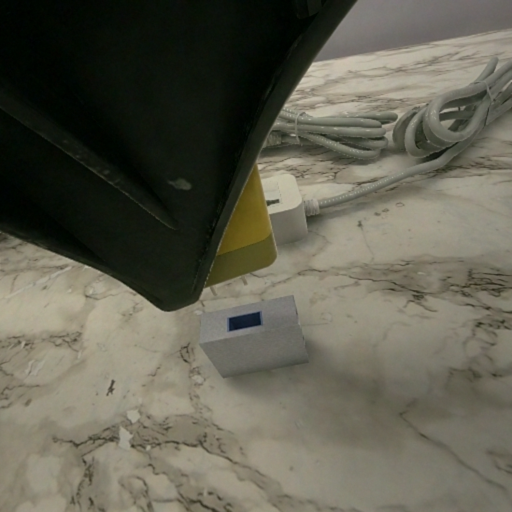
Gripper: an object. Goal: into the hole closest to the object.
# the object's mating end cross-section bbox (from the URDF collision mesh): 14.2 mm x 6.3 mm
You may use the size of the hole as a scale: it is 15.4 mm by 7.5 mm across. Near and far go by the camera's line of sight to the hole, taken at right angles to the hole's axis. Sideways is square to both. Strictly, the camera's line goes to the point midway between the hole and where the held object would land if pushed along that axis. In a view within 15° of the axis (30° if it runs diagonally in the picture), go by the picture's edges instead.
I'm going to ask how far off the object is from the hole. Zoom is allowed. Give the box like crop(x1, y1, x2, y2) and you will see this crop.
crop(160, 230, 300, 370)
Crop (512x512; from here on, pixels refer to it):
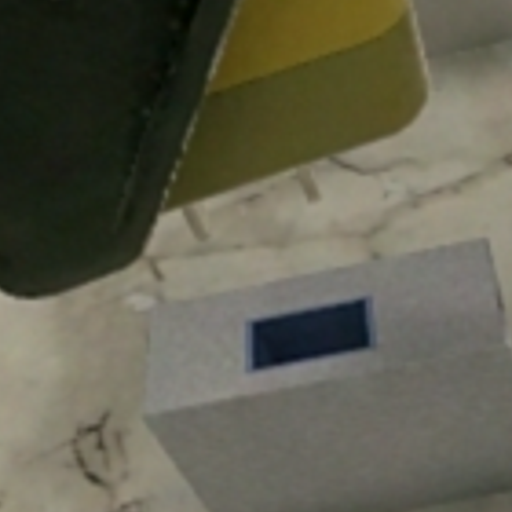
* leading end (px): (258,210)
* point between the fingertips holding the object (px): (169,101)
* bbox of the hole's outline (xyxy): [251, 298, 370, 370]
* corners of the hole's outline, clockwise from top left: (251,321), (365,298), (370,347), (251,370)
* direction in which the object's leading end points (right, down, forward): [0.21, 0.70, 0.69]
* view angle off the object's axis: 43°
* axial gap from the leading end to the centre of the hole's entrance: 26.7 mm
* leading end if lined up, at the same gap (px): (247,201)
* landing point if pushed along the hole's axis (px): (319,342)
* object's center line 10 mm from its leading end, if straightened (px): (230,149)
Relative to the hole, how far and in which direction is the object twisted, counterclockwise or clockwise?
It's twisted 10° counterclockwise.
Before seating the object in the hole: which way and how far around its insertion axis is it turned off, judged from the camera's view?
counterclockwise 10°
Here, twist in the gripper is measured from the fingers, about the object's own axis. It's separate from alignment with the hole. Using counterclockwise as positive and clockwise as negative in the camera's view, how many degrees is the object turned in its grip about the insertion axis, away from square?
+9°
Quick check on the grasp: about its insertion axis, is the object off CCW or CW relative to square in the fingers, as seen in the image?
CCW
